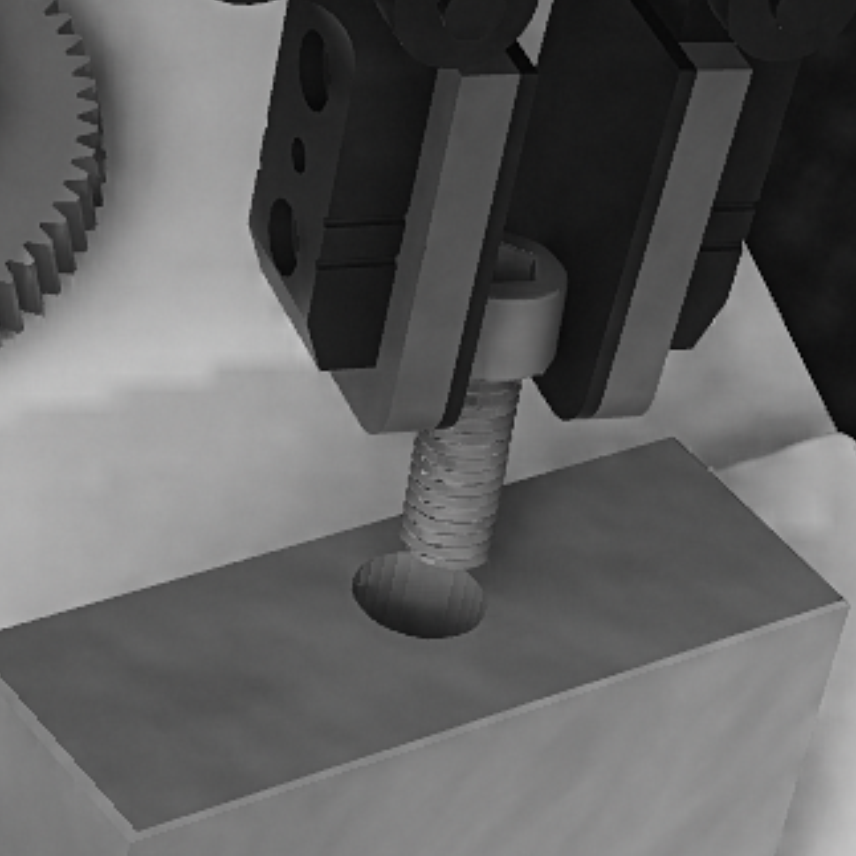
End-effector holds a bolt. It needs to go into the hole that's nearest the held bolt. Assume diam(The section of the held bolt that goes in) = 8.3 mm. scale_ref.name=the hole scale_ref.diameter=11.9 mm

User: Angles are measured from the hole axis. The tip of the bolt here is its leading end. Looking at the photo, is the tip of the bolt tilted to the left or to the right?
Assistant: To the right.
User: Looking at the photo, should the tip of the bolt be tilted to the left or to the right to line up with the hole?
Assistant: To the left.
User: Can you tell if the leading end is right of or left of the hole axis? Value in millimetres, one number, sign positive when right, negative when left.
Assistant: 1
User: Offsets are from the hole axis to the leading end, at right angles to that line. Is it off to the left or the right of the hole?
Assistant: right
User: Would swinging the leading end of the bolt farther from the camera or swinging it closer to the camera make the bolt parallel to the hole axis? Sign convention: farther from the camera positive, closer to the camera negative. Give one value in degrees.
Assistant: 6
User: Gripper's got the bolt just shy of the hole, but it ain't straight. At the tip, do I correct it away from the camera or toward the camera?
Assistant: Away
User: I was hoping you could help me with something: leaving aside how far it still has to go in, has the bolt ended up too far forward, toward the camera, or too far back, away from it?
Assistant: back
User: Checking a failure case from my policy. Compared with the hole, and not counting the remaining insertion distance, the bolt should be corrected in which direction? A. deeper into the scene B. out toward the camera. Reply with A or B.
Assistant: B
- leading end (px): (444,544)
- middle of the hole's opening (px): (419,595)
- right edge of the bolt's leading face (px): (491,553)
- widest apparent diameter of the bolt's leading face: 94 px
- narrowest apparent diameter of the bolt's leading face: 48 px
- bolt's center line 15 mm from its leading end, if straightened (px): (474,408)
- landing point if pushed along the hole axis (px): (438,574)
